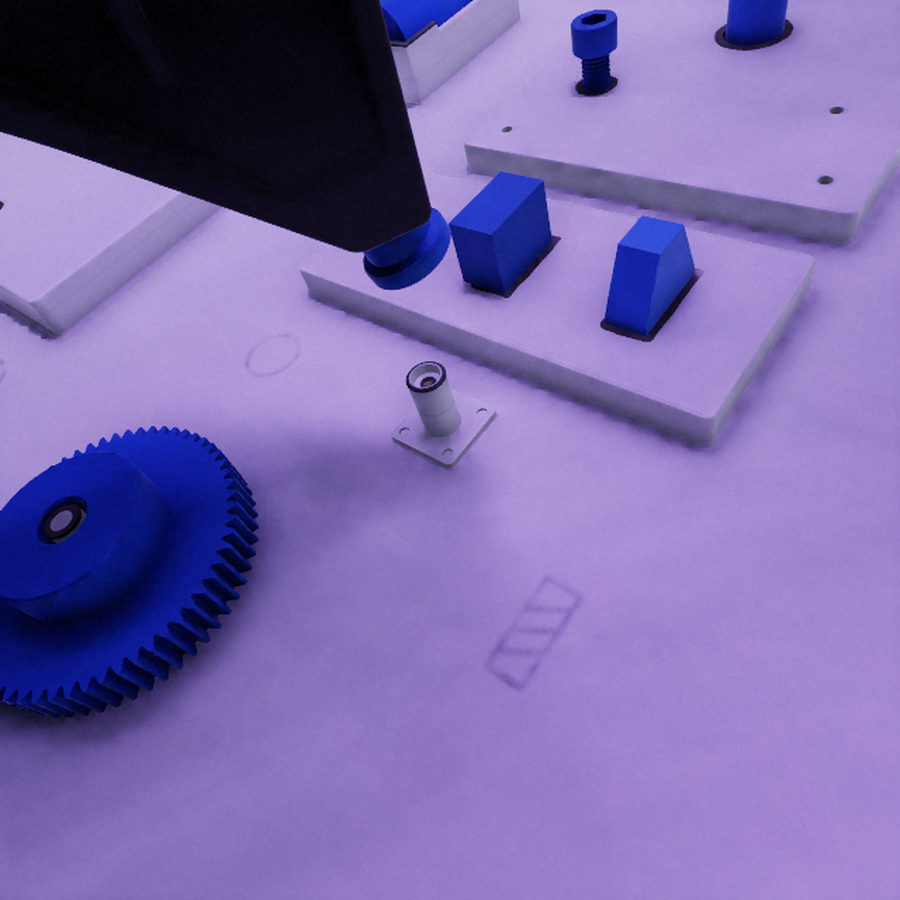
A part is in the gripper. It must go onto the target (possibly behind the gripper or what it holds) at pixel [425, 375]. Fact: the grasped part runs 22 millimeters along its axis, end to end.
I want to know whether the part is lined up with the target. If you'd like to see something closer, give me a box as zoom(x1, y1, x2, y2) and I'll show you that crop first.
zoom(290, 110, 590, 410)
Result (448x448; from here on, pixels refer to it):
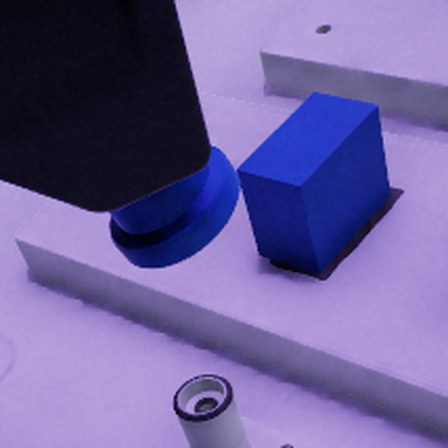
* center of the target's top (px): (202, 395)
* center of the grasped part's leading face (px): (182, 217)
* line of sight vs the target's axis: 46°
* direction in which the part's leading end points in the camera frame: [0.49, 0.48, 0.73]
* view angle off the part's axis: 58°
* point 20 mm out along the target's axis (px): (159, 281)
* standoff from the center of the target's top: 31.2 mm
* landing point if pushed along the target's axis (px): (246, 412)
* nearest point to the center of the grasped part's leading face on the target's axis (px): (130, 203)

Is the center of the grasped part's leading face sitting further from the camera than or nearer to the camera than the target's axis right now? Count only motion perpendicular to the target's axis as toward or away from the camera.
nearer

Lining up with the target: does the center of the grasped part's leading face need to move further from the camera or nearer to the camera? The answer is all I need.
further

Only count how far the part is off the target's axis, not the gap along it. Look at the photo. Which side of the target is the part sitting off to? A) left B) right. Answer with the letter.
B

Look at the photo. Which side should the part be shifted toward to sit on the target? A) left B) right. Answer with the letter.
A

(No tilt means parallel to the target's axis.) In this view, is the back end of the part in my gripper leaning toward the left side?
Yes

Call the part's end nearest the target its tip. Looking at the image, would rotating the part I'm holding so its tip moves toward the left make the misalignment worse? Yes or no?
No
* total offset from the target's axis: 7.6 mm
